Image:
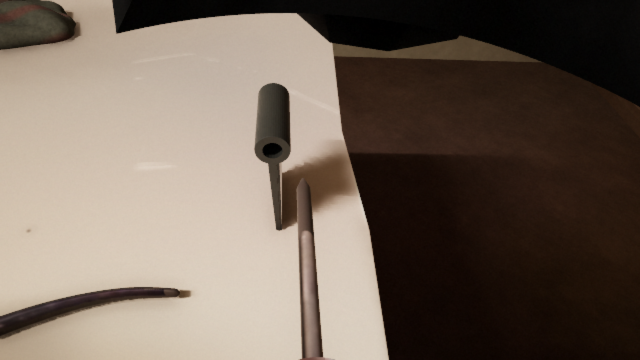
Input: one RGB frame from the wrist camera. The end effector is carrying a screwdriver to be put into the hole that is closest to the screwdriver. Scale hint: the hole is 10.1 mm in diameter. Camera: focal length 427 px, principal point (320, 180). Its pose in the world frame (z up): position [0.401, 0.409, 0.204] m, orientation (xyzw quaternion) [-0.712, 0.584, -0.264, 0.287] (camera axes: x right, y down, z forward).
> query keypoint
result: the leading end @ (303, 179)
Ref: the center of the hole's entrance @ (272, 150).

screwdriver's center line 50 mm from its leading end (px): (307, 256)
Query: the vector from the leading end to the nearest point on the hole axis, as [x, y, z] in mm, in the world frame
[-3.5, 14.2, 1.2]
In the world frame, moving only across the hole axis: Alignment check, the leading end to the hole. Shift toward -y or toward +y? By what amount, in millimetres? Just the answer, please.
+y, 14.2 mm
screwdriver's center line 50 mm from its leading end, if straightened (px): (307, 268)
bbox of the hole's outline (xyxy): [262, 142, 282, 158]
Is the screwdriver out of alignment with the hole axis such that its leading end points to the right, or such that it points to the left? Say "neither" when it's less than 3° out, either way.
neither
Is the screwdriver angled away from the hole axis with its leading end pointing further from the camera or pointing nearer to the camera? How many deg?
further, 8°
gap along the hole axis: 19.7 mm
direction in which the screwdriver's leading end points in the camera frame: [-0.06, -0.59, 0.81]
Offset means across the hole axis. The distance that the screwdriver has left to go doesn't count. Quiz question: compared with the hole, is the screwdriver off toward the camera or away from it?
Away from it
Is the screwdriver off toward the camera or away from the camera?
away from the camera
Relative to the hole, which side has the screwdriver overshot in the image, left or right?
Right
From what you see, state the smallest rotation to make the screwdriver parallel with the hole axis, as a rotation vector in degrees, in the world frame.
[2, -8, 0]
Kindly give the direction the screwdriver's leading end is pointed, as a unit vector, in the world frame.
[0.96, 0.23, -0.15]
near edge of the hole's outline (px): (272, 142)
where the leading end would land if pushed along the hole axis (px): (301, 152)
